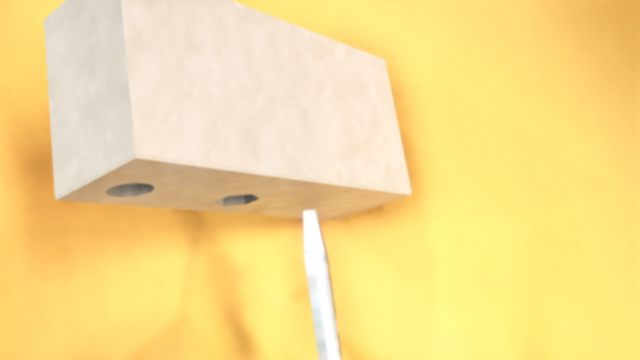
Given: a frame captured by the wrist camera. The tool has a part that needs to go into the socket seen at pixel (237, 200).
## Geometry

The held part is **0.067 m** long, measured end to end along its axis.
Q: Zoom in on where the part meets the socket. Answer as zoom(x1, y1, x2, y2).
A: zoom(130, 20, 460, 350)
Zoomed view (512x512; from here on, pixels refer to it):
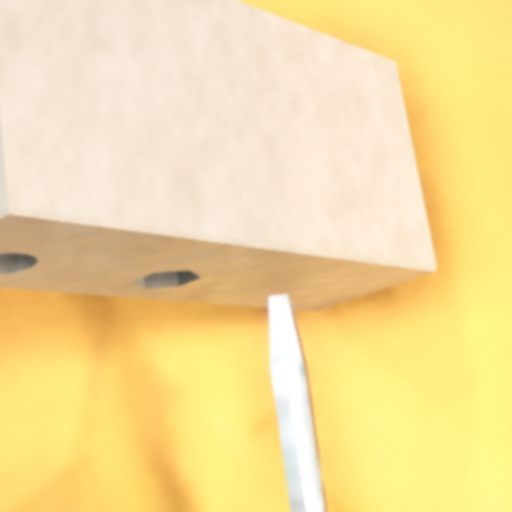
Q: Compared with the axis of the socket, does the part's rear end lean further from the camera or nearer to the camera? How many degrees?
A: 12° further
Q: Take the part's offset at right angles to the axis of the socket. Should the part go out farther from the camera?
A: Yes
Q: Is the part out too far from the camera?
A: No
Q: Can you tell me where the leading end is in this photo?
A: [278, 295]
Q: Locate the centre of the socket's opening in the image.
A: [167, 279]
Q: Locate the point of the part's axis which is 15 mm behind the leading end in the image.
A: [297, 427]
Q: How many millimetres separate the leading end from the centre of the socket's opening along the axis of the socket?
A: 6 mm
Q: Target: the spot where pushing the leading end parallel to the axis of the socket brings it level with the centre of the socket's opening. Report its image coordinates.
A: [270, 246]
